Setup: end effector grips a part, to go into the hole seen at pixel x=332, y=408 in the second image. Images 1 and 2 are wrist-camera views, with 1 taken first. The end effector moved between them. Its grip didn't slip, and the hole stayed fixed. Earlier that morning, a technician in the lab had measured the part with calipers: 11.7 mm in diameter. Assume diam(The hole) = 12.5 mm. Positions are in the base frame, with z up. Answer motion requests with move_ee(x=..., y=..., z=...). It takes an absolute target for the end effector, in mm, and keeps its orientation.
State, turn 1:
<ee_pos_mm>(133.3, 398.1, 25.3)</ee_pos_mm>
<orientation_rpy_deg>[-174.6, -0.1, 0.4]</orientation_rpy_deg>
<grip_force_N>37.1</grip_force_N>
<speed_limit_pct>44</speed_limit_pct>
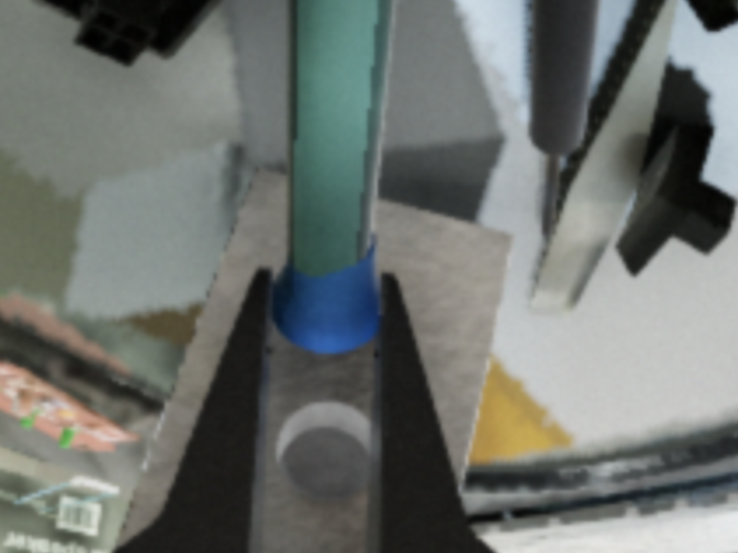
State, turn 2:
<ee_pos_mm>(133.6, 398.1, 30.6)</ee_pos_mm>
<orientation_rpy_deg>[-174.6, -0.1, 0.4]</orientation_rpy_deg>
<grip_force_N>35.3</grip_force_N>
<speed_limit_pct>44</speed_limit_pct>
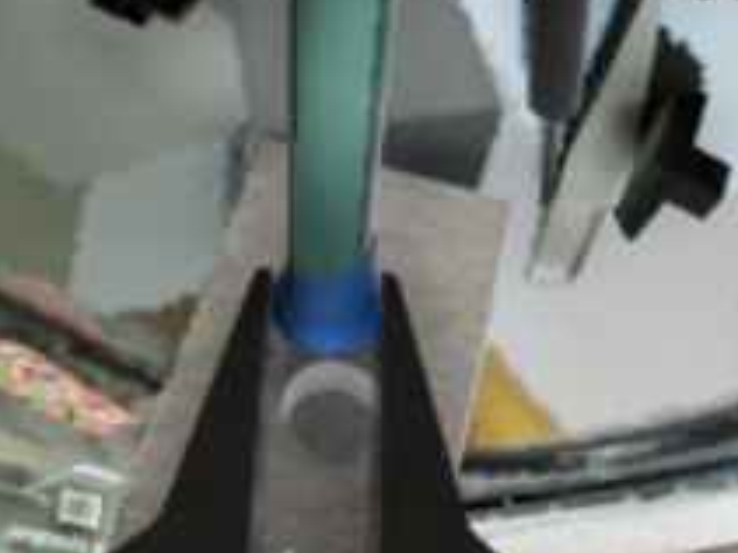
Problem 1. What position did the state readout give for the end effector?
(133.6, 398.1, 30.6)
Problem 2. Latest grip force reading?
35.3 N
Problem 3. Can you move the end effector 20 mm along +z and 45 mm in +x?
move_ee(x=178.6, y=398.1, z=50.6)
